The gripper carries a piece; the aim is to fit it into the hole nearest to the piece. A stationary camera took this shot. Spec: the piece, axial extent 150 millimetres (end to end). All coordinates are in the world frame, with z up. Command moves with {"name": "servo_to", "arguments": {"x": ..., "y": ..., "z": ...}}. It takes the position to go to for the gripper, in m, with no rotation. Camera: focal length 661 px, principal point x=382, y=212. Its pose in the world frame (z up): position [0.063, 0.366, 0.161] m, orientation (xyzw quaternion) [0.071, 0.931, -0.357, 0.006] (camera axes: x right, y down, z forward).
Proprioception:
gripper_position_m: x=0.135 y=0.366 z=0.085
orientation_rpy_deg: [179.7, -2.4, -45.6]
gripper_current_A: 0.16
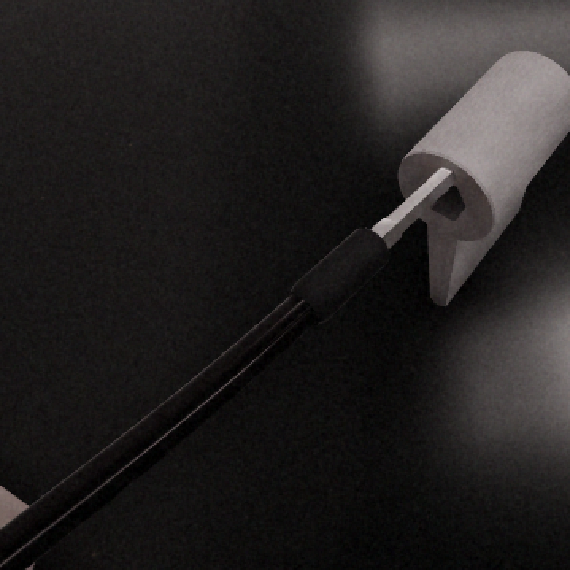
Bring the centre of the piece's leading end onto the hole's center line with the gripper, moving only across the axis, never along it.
{"name": "servo_to", "arguments": {"x": 0.136, "y": 0.365, "z": 0.077}}
